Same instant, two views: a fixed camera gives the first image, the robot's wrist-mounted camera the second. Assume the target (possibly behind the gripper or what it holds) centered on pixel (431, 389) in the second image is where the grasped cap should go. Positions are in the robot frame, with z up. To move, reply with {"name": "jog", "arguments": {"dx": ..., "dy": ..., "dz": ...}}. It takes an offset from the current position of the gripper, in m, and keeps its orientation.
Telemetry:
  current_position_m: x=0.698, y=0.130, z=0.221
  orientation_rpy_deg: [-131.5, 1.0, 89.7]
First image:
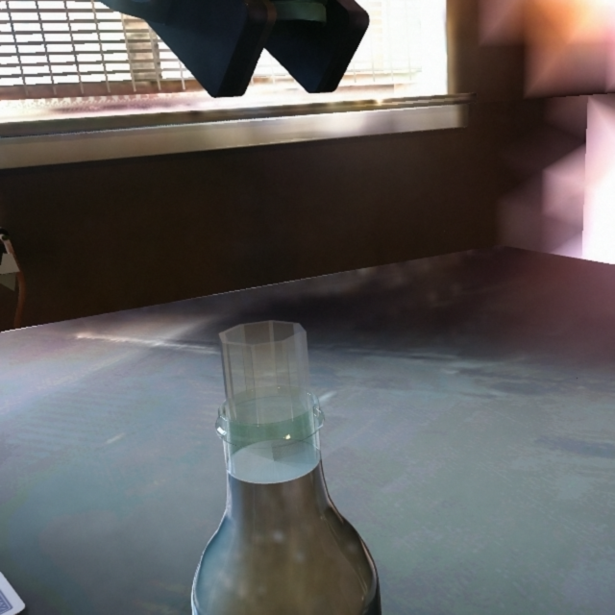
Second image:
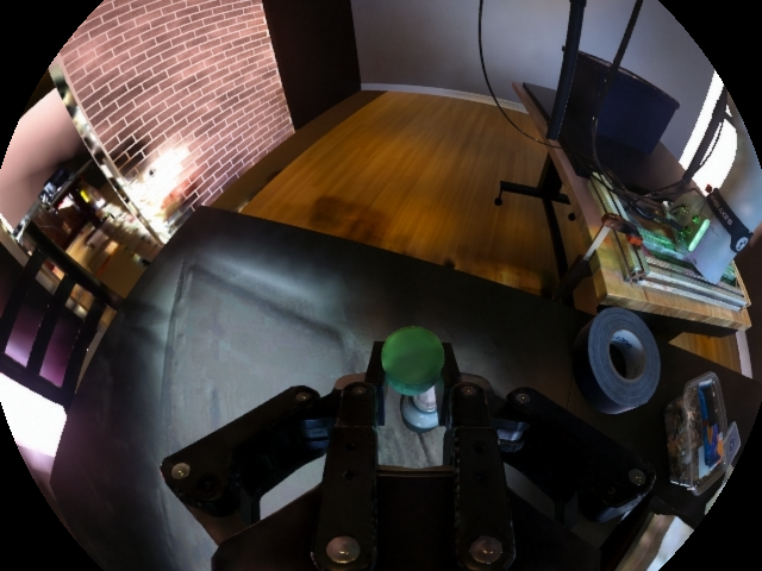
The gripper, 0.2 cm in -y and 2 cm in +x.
{"name": "jog", "arguments": {"dx": 0.020, "dy": -0.002, "dz": 0.000}}
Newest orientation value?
[-131.5, 1.0, 89.7]
